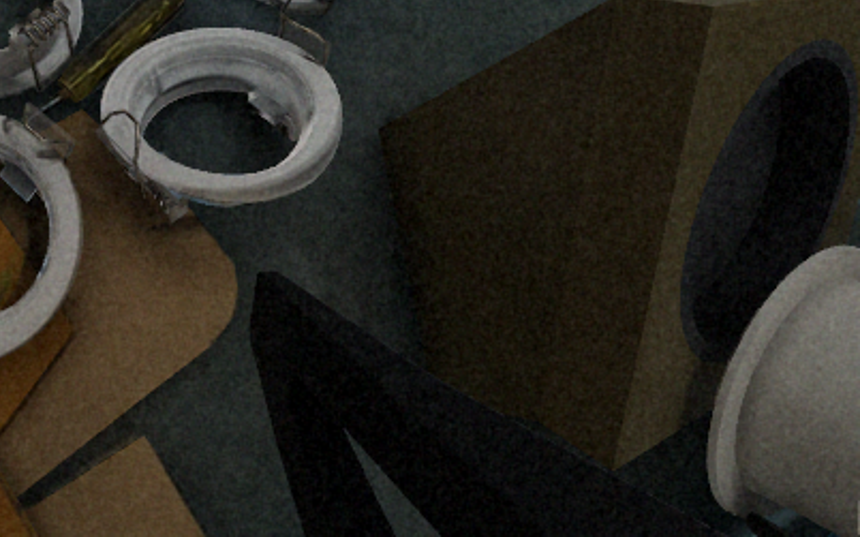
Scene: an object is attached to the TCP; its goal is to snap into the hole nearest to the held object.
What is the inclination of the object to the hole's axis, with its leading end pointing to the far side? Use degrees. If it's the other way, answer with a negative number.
5
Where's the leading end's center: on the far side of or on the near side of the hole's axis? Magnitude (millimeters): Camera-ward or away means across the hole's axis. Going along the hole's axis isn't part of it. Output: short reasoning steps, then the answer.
Leading end at (792, 379), hole at (775, 206)
Gap along the axis ≈ 6.6 mm
Pushed straight in, it lands at (749, 360)
Its miss has a component of 37.7 px to the far side
Scale that way ≈ 1.71 px/mm
Offset = 37.7 / 1.71 = 22.0 mm
Answer: far side, 22.0 mm
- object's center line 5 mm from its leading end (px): (826, 396)
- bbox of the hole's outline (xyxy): [690, 57, 849, 346]
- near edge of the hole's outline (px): (718, 174)
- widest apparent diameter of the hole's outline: 309 px
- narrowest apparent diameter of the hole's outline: 116 px
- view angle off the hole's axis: 76°
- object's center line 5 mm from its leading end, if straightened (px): (827, 396)
